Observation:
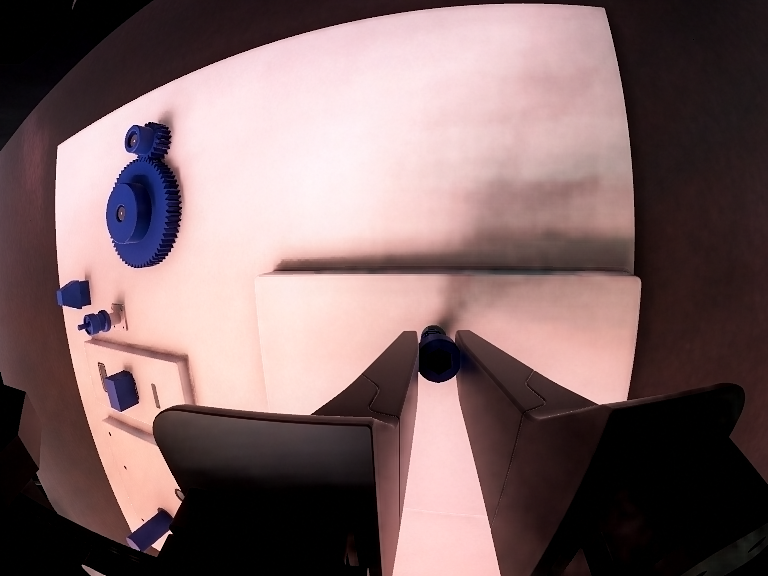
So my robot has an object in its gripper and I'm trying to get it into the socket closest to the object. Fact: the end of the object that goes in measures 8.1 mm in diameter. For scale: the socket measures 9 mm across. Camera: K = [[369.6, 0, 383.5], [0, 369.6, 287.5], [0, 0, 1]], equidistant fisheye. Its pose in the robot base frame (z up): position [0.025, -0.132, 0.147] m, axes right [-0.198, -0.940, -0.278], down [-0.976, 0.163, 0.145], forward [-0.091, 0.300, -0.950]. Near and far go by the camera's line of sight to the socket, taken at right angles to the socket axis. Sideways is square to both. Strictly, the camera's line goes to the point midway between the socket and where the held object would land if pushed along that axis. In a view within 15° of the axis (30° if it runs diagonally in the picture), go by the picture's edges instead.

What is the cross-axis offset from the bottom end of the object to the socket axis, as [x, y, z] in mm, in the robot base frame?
[0.0, -0.2, 0.0]

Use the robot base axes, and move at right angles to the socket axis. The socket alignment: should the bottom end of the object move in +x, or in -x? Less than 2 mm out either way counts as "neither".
neither

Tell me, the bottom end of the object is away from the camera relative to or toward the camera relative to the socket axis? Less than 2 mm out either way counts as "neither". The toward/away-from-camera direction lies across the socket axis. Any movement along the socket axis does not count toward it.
neither

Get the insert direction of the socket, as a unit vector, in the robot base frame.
[0.00, 0.00, -1.00]

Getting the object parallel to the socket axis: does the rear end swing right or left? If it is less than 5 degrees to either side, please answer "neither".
Left

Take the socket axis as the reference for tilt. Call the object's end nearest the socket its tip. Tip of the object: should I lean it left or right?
Right.

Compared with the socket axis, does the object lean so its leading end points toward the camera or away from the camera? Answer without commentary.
Away

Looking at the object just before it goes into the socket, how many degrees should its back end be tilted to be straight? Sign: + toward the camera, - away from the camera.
-10°
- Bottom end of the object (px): (431, 340)
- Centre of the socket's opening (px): (433, 337)
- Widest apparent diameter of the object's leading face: 23 px
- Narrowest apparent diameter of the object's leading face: 22 px
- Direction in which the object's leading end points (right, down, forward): [0.06, -0.06, 1.00]
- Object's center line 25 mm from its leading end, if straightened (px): (418, 364)
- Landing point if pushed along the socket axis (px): (433, 337)
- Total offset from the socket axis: 0.2 mm
